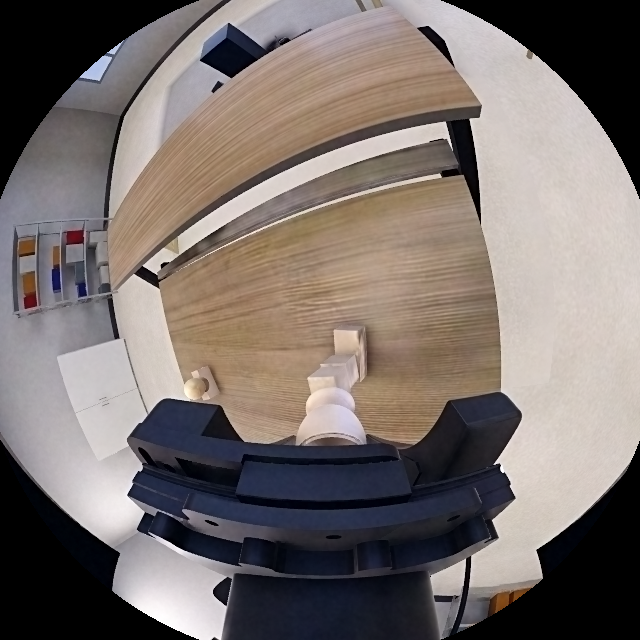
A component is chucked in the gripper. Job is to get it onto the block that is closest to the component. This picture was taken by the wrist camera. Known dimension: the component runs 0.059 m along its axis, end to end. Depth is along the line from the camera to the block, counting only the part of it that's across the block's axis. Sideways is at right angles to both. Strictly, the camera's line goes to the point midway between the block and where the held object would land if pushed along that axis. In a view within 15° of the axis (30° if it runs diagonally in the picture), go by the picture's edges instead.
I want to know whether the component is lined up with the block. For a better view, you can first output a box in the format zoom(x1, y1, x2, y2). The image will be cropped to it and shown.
zoom(260, 330, 400, 470)
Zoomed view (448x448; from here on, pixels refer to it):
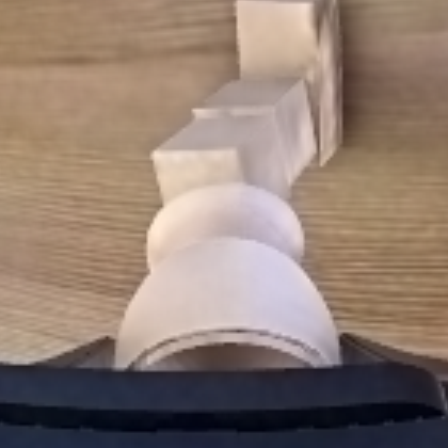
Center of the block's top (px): x=201, y=197
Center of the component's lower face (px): x=225, y=246
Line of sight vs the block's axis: 39°
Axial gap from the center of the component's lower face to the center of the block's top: 20.9 mm
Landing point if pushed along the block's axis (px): x=256, y=210
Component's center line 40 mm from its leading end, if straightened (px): x=149, y=332
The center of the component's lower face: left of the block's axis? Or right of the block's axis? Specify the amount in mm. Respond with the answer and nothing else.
Right, 14.1 mm
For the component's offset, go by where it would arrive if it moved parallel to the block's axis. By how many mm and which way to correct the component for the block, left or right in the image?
14.1 mm left
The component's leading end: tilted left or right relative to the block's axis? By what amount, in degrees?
Left, 22°
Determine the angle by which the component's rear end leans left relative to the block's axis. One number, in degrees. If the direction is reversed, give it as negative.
-22
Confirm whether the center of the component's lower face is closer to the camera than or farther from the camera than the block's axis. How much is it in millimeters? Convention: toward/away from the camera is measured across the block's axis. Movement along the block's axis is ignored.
Closer, 9.8 mm
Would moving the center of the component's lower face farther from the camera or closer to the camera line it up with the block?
Farther
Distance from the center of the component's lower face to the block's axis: 17.2 mm
